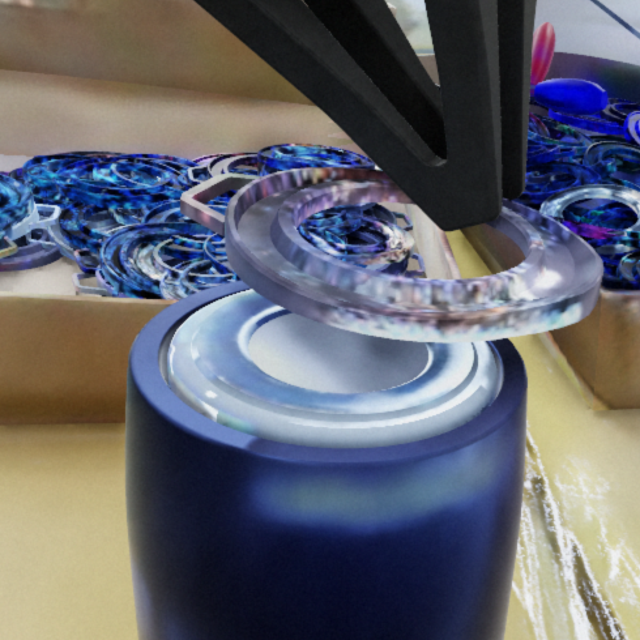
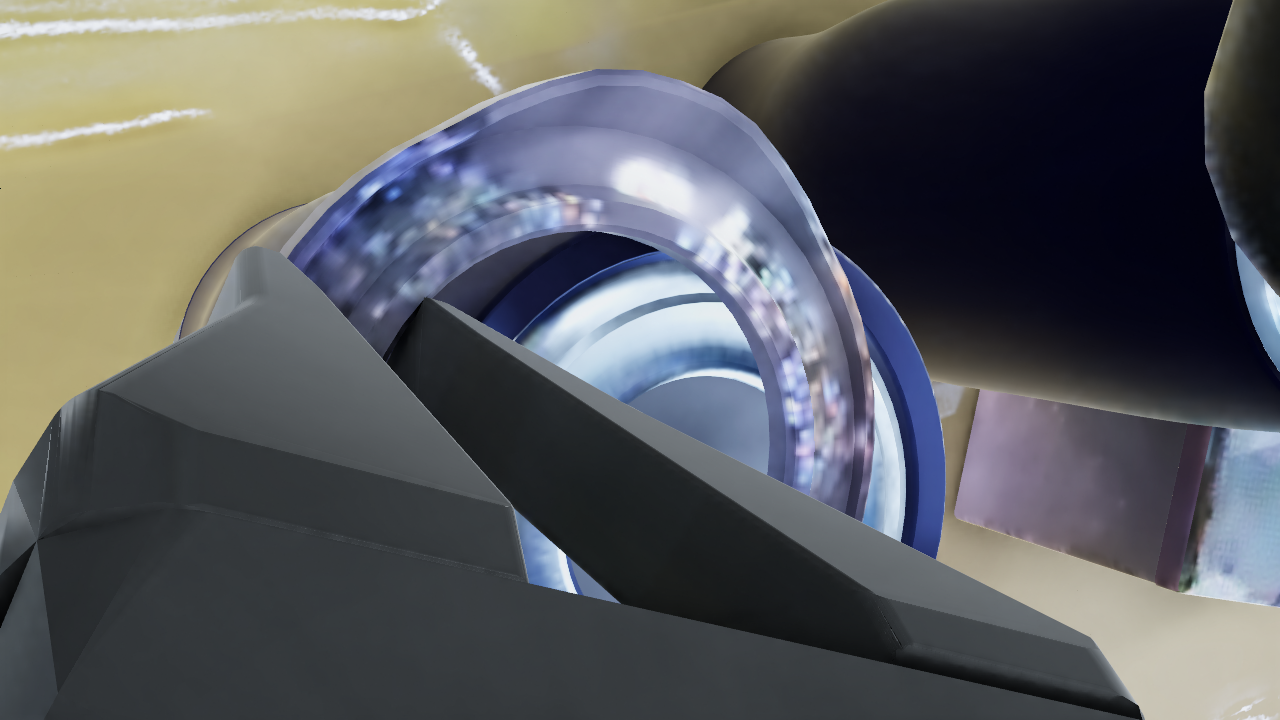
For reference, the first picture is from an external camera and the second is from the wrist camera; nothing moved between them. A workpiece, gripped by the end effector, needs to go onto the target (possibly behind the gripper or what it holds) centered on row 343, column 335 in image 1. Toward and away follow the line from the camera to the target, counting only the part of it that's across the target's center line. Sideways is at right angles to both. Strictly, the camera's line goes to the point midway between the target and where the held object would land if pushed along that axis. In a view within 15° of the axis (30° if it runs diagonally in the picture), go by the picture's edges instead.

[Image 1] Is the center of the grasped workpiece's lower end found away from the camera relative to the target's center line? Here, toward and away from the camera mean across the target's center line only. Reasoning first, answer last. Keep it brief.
Image 1: leading end at [402, 256], target at [335, 343]
Image 2: leading end at [563, 474], target at [708, 527]
Let g be the gap along the axis, d the offset away from image 1's camera, and s the offset to the right in image 1
s ≈ 12.0 mm
In image 1 it looks 18.6 mm out along the axis: 0.87 g + 0.49 d - 0.02 s = 18.6
In image 2 it looks -15.7 mm out along the axis: 0.51 g - 0.73 d - 0.46 s = -15.7
Solving: g = 9.9 mm, d = 20.9 mm
Final answer: yes

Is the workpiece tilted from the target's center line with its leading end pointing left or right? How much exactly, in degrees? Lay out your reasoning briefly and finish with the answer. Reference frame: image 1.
Leading end at [402, 256]
10 mm back along its center line: [406, 210]
If it were straight, that would be at [405, 210]
The difference has a component of 0.3 px right
At about 5.19 px/mm, that's 0.3 / 5.19 = 0.1 mm
Its rear end leans asin(0.1 / 10) = 1° that way, so its leading end points left
Final answer: 1° left
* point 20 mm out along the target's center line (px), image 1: [337, 245]
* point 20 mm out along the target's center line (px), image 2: [798, 567]
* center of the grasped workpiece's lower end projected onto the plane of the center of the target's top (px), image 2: [529, 458]
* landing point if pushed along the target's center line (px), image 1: [400, 299]
